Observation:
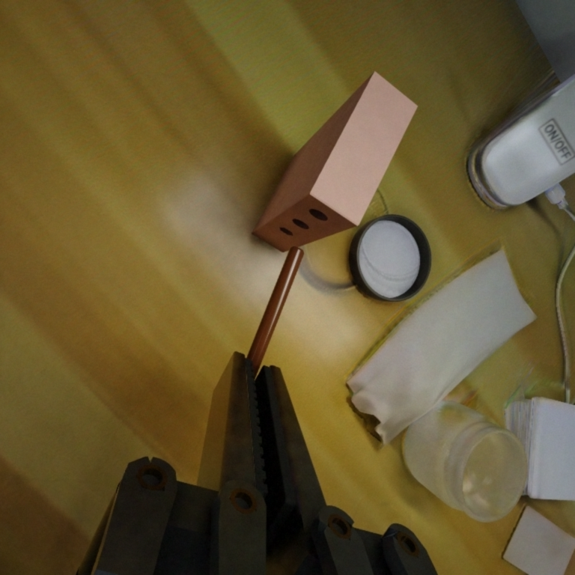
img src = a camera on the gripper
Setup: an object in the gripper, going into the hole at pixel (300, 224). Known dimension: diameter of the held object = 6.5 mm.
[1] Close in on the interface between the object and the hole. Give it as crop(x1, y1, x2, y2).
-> crop(240, 190, 360, 310)
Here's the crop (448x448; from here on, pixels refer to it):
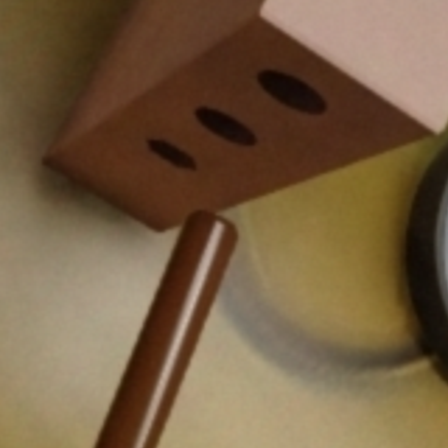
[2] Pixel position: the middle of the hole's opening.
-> x=225, y=126
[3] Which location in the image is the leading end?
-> x=215, y=220
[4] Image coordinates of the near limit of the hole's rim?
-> x=230, y=116
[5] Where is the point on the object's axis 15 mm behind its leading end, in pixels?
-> x=167, y=341
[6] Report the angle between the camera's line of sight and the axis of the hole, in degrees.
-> 71
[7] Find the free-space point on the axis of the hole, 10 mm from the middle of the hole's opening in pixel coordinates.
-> x=184, y=204
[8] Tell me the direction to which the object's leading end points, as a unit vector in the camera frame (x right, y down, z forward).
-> [0.36, -0.92, 0.16]
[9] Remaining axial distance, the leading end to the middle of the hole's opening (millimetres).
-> 8 mm
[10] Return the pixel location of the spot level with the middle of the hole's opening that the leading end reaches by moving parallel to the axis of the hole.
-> x=247, y=157
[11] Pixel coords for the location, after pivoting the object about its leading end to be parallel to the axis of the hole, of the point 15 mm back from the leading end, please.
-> x=154, y=335
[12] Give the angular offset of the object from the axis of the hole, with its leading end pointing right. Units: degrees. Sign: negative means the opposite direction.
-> -6
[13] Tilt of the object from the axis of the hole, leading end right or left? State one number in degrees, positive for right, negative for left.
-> -6
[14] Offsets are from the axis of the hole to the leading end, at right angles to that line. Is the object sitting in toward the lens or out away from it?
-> out
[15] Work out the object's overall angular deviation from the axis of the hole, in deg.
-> 6
